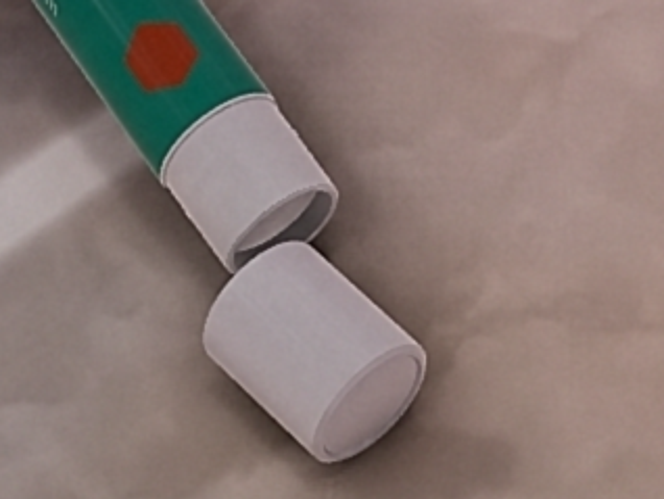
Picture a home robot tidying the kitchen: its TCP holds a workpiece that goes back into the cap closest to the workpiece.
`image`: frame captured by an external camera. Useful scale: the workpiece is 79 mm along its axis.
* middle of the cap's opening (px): (260, 302)
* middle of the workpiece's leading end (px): (283, 232)
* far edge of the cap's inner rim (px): (285, 323)
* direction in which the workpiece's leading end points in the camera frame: [0.53, 0.80, -0.28]
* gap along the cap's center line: 0.006 m
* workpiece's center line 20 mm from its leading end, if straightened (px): (191, 149)
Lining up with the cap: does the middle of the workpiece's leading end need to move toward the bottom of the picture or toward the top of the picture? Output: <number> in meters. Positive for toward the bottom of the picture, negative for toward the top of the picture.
0.009
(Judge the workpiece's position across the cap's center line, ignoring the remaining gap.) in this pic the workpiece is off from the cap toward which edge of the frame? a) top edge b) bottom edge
a
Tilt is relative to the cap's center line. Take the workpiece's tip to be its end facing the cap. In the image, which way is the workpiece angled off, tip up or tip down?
Tip down
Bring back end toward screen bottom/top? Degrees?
Toward screen bottom, 11°
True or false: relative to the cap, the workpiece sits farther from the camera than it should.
True
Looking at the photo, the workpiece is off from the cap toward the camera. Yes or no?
No
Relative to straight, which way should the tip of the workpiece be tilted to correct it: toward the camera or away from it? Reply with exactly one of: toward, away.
toward
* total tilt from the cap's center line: 14°
